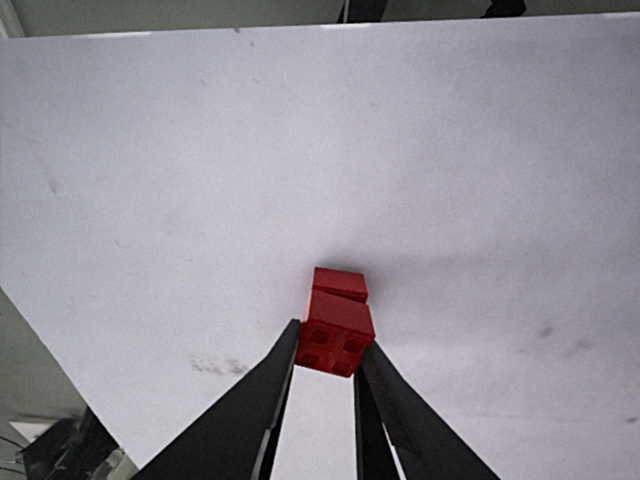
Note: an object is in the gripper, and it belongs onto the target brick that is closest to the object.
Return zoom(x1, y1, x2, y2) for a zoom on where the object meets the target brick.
zoom(280, 260, 390, 370)
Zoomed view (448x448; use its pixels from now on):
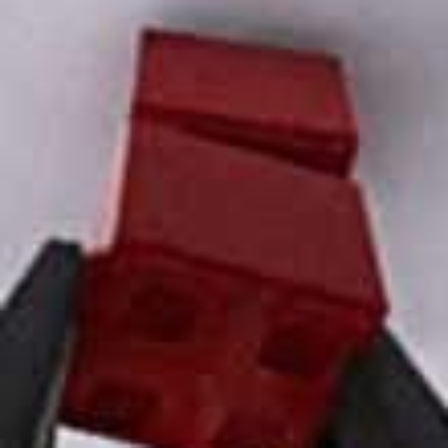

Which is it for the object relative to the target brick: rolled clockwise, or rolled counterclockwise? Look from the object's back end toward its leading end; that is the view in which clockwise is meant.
clockwise

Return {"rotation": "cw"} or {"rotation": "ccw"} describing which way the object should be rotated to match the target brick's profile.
{"rotation": "ccw"}

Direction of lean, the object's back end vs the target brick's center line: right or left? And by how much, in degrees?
0°

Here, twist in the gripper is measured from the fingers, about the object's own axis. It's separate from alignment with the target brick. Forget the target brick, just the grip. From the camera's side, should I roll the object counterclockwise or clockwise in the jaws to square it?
counterclockwise

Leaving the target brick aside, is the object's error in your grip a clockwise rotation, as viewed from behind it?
Yes

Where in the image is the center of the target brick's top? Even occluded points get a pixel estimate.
x=226, y=219

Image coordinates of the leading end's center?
x=208, y=237

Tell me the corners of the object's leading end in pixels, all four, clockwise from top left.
x=130, y=115, x=363, y=183, x=276, y=343, x=66, y=286

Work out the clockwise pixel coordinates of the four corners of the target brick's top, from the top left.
x=137, y=119, x=354, y=152, x=305, y=309, x=109, y=279

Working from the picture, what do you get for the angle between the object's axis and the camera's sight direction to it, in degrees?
45

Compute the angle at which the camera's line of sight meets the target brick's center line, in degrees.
43

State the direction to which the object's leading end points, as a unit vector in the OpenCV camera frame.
[0.05, -0.41, 0.91]

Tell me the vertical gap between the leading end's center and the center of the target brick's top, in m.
0.0034

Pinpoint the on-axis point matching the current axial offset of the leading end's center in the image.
x=226, y=237

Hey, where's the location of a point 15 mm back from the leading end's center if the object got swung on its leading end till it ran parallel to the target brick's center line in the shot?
x=208, y=333

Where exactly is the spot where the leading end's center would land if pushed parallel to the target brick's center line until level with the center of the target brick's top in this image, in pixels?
x=208, y=218
